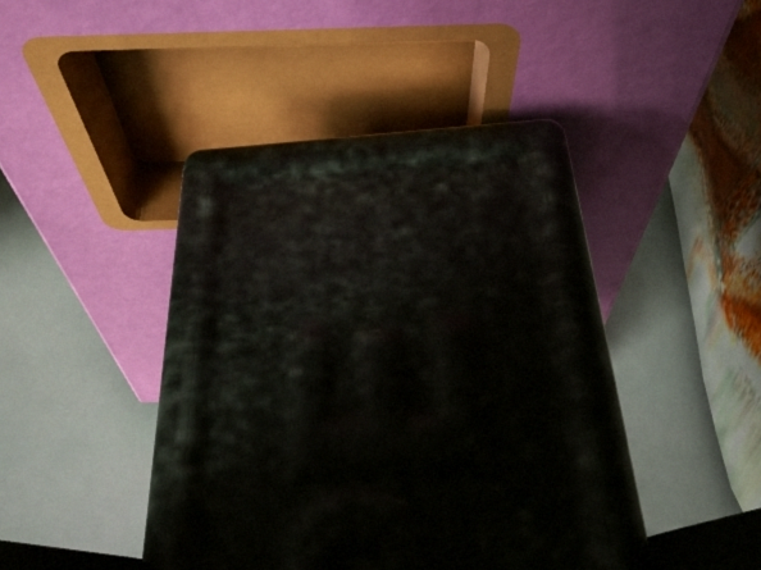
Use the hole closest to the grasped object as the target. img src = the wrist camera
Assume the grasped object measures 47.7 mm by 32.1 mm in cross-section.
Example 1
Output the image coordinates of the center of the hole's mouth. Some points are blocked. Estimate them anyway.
(286, 141)

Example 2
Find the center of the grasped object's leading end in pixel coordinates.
(381, 199)

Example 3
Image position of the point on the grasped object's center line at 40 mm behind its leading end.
(396, 489)

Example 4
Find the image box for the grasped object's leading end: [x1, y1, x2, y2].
[182, 110, 562, 270]

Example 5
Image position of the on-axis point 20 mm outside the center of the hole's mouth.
(281, 272)

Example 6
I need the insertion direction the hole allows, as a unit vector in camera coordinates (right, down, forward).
[-0.03, -0.82, 0.57]

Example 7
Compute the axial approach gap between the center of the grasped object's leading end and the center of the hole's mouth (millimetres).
3 mm

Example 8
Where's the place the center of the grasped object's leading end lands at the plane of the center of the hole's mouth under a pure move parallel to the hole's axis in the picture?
(381, 180)

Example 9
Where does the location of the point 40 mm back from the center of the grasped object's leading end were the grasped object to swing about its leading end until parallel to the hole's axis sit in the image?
(393, 489)

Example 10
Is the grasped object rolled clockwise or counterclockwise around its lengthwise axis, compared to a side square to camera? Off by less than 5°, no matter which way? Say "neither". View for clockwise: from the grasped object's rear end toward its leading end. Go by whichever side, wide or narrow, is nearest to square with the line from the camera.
neither

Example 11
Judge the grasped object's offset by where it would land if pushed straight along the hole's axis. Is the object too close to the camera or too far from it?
Too far

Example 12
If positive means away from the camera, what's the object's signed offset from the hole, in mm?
+9 mm

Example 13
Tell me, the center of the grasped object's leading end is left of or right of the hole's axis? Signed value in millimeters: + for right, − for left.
+13

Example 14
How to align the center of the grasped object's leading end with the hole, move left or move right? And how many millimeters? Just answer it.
Left, 13 mm

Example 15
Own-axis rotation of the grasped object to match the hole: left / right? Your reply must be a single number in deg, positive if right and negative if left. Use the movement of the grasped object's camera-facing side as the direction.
+5

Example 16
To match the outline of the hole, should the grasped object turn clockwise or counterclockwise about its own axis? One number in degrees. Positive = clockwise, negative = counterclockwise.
+5

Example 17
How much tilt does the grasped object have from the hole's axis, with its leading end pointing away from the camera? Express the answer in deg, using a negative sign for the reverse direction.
-1
